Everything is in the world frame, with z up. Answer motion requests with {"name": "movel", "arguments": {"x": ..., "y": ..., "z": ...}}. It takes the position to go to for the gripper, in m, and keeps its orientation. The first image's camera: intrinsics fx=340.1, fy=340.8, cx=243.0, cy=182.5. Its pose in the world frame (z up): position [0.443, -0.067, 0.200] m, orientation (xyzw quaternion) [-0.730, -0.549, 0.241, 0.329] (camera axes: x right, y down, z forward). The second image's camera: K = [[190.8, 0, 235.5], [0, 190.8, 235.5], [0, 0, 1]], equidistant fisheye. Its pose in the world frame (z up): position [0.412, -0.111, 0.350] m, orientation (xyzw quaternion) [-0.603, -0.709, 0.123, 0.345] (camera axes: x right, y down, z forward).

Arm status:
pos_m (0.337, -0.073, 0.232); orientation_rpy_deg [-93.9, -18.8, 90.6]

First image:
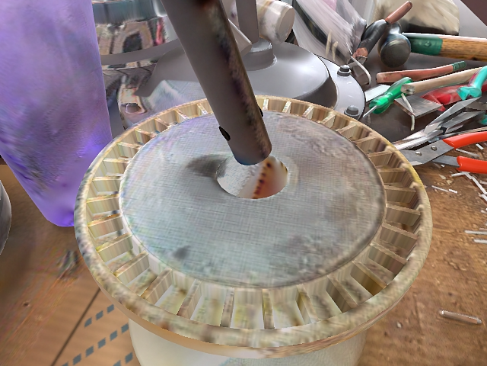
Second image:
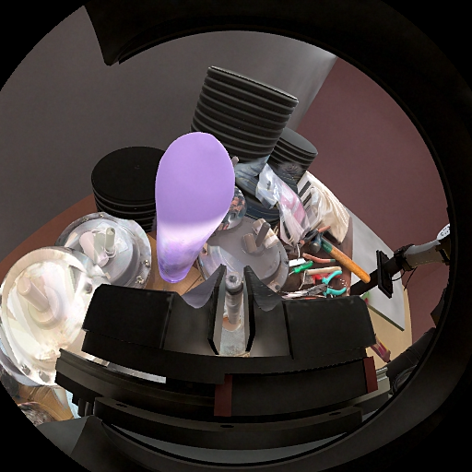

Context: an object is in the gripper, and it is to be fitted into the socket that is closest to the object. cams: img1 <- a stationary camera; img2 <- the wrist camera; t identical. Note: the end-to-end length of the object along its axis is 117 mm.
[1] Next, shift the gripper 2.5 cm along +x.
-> {"name": "movel", "arguments": {"x": 0.362, "y": -0.073, "z": 0.232}}
